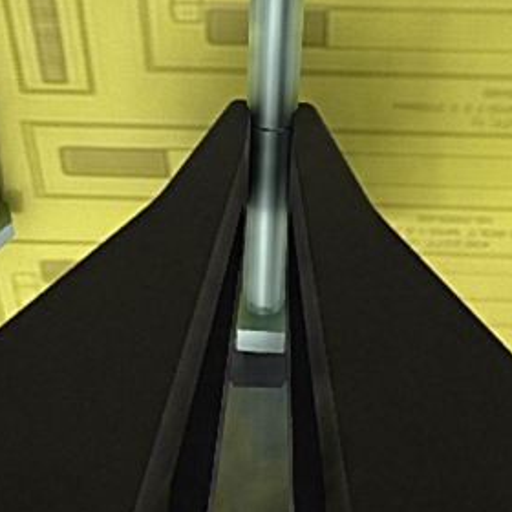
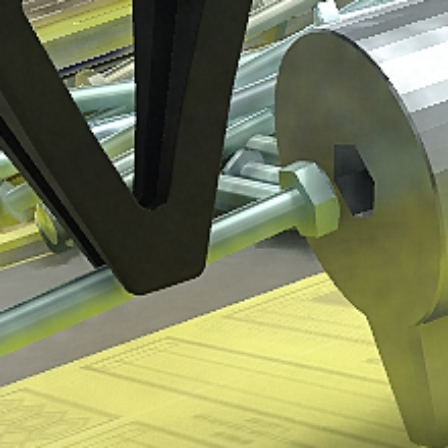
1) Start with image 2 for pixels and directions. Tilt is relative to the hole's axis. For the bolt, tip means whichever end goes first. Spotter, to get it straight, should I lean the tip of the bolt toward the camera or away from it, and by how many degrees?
Away from the camera, 4°
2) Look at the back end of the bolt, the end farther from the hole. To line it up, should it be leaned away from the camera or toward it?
Toward it
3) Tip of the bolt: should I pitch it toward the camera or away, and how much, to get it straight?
Away, 4°
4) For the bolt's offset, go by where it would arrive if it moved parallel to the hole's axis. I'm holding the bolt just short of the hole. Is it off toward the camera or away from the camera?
It's off away from the camera.
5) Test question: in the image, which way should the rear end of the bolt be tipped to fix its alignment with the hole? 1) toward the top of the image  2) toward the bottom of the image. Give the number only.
1
